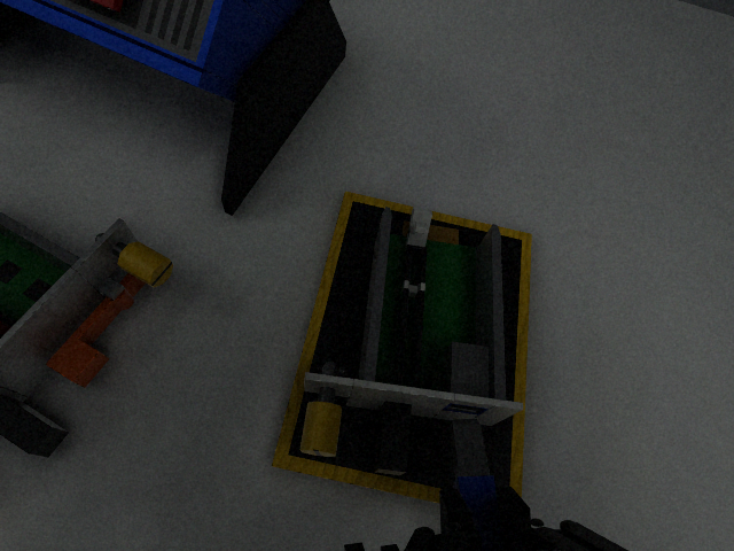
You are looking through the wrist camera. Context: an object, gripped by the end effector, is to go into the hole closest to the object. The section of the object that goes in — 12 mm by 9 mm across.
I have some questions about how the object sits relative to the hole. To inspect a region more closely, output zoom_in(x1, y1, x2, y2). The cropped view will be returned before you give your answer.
zoom_in(360, 381, 530, 551)
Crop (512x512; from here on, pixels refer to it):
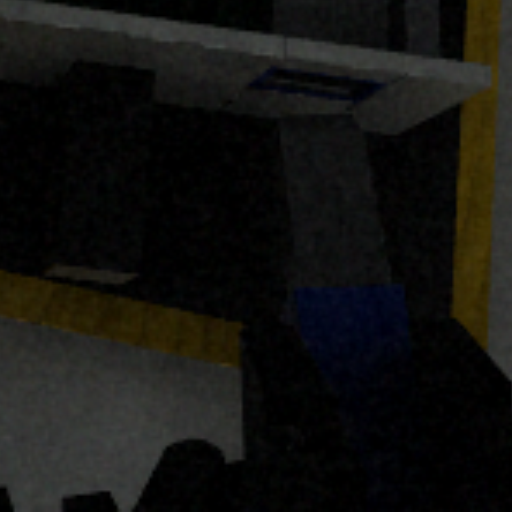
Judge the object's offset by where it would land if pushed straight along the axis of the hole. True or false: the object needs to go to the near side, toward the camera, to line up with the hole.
False
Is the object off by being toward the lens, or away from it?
Toward the lens, 3 mm.
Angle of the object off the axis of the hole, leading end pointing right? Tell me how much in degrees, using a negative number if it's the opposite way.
-9.3
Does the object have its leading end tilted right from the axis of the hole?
no
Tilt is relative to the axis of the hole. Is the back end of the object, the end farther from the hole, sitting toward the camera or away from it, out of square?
Toward the camera
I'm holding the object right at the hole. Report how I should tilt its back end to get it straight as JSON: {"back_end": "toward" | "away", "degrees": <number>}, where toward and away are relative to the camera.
{"back_end": "away", "degrees": 6.4}
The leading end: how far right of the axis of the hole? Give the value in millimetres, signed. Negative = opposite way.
-1
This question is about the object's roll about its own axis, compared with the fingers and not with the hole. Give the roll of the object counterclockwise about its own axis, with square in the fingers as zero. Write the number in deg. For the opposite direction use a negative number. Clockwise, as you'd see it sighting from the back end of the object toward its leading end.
-0.3
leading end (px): [312, 122]
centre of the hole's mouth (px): [316, 85]
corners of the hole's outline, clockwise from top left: [261, 86], [281, 71], [374, 84], [350, 99]
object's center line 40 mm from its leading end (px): [362, 442]
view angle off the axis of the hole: 76.6°
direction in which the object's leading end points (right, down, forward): [-0.03, -0.80, 0.59]
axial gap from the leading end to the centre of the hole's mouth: 6 mm
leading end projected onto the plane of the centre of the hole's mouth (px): [312, 79]
